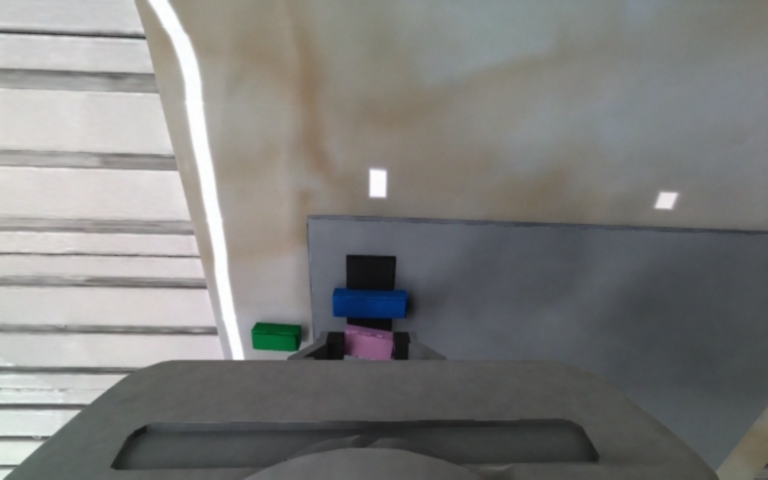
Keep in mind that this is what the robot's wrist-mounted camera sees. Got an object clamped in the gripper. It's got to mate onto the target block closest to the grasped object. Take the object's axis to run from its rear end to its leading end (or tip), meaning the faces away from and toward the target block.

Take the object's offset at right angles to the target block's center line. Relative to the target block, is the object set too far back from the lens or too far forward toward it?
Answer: Too far back from the lens, 21 mm.

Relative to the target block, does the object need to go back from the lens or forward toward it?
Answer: Forward toward the lens, 21 mm.

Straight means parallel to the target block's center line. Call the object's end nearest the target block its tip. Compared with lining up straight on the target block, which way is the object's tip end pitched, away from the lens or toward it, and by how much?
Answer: Away from the lens, 20°

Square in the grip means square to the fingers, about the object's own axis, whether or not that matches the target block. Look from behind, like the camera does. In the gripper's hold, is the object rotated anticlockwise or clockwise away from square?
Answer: It's rotated clockwise by 10 degrees.

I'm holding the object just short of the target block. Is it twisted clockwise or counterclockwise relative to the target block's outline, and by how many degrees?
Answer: Clockwise, 9 degrees.
